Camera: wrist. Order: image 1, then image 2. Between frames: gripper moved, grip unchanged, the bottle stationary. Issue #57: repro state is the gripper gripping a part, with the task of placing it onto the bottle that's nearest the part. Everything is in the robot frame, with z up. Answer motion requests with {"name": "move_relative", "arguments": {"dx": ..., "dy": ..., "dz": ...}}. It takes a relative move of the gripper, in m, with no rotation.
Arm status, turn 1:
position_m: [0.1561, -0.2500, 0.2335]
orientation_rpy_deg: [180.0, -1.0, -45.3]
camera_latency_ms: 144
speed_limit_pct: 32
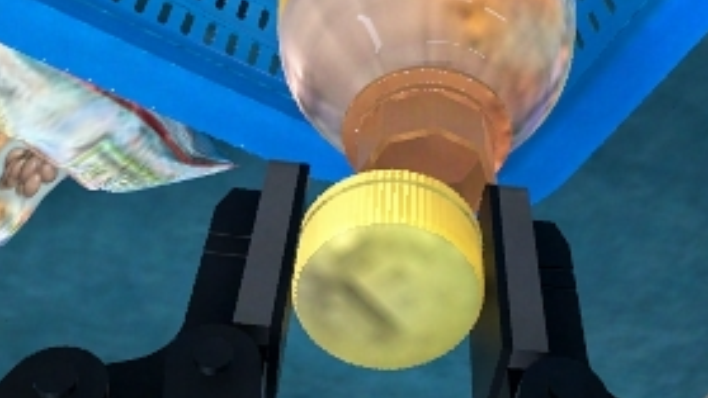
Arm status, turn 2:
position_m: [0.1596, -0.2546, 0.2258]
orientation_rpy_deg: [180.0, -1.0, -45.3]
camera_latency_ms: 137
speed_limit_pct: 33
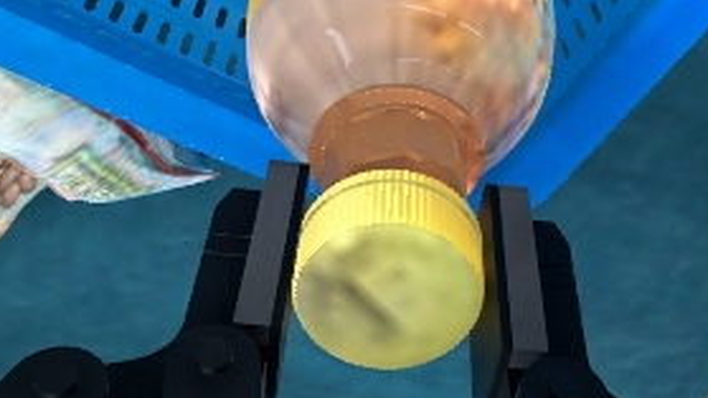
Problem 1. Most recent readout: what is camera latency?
137 ms
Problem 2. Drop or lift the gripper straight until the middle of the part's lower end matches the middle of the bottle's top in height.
{"name": "move_relative", "arguments": {"dx": 0.0000, "dy": 0.0000, "dz": -0.0081}}
